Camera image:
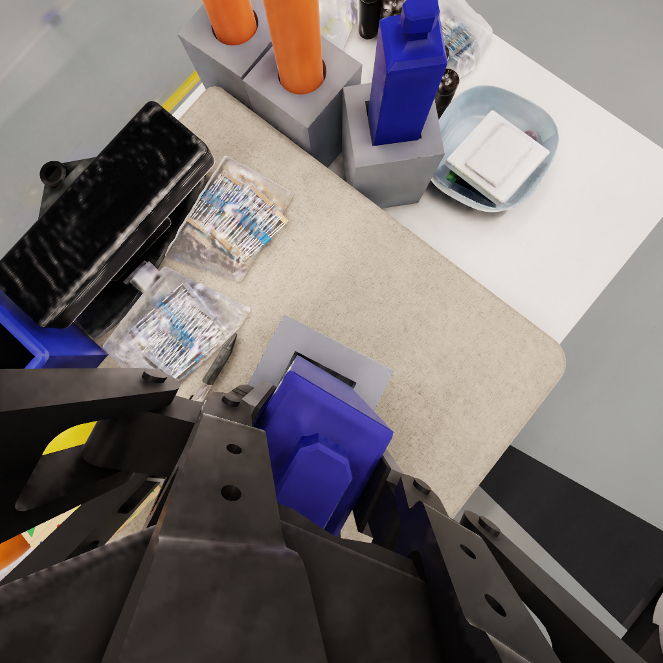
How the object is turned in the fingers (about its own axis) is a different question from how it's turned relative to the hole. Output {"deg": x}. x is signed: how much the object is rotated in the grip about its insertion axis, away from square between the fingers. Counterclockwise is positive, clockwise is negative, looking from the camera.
{"deg": -5}

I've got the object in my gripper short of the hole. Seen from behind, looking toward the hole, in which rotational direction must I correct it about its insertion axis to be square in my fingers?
Counter-clockwise

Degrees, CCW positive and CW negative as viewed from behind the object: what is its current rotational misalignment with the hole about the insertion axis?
-4°

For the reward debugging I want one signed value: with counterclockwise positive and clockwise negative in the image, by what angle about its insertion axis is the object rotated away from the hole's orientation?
-4°

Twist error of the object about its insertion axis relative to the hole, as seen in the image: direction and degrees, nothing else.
clockwise 4°

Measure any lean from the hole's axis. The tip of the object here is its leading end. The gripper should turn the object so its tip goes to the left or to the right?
So the tip goes to the right.

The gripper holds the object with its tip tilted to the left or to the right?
The tip is tilted to the left.

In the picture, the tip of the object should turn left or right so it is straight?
right

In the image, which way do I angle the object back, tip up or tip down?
Tip down

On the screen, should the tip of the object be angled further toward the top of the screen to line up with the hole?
No
